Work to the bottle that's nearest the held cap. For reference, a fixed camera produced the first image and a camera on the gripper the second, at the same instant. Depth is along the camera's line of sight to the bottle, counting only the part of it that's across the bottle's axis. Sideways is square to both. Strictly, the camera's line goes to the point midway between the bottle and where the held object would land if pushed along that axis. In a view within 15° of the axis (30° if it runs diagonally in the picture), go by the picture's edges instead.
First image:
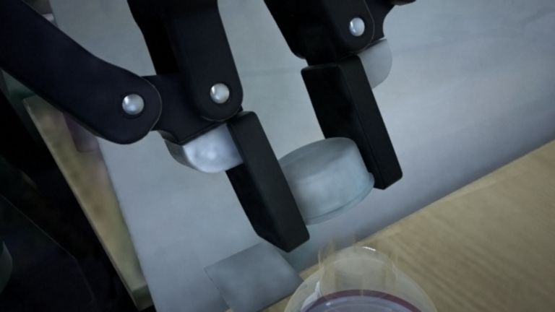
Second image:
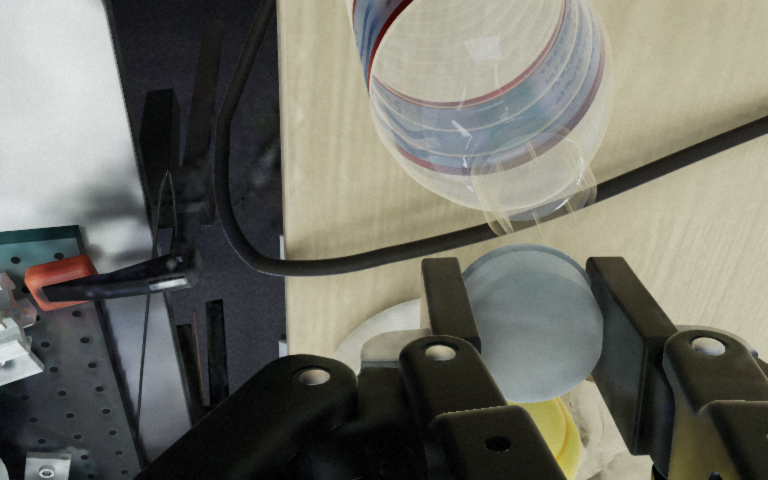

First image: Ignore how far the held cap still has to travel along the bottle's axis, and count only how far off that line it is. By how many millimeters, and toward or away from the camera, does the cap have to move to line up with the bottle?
8.8 mm away from the camera.

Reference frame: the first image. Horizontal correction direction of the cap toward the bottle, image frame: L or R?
R

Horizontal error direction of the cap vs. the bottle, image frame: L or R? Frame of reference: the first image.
L

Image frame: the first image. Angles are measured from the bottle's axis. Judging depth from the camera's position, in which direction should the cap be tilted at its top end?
Toward the camera's position

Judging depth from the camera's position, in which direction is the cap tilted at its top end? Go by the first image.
Away from the camera's position

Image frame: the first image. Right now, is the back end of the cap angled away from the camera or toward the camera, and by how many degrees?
Away from the camera, 13 degrees

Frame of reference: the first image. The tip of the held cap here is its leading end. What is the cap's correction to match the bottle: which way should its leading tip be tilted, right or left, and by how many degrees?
Left, 17 degrees

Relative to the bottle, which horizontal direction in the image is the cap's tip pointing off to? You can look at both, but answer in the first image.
Right

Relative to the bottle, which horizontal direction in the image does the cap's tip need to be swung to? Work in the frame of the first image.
Left
